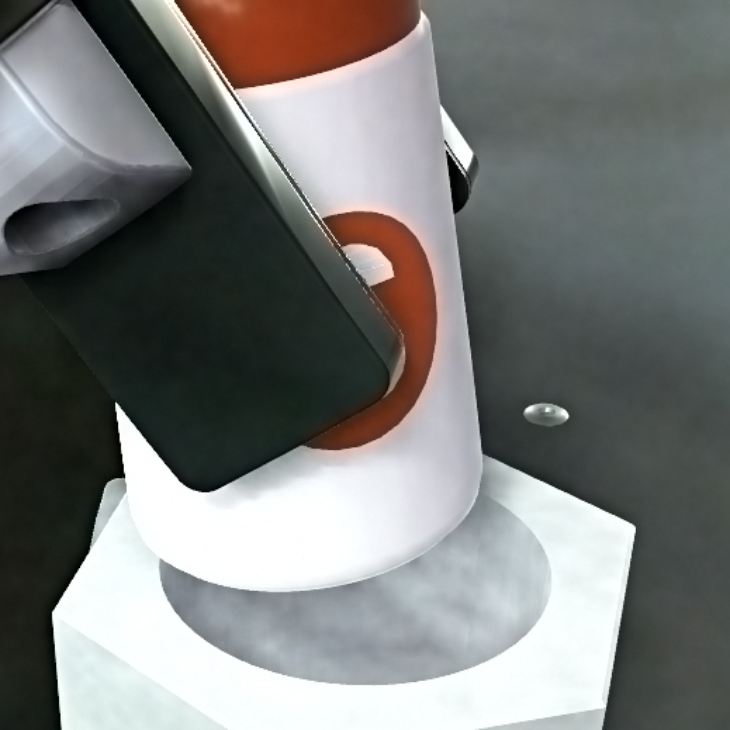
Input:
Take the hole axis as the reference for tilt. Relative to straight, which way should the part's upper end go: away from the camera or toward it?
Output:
Its upper end should go toward the camera.
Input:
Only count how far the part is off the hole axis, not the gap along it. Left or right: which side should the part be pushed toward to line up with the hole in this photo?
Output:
right
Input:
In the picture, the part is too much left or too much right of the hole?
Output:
Too much left
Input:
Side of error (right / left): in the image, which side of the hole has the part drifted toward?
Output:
Left
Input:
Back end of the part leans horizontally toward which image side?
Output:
Left
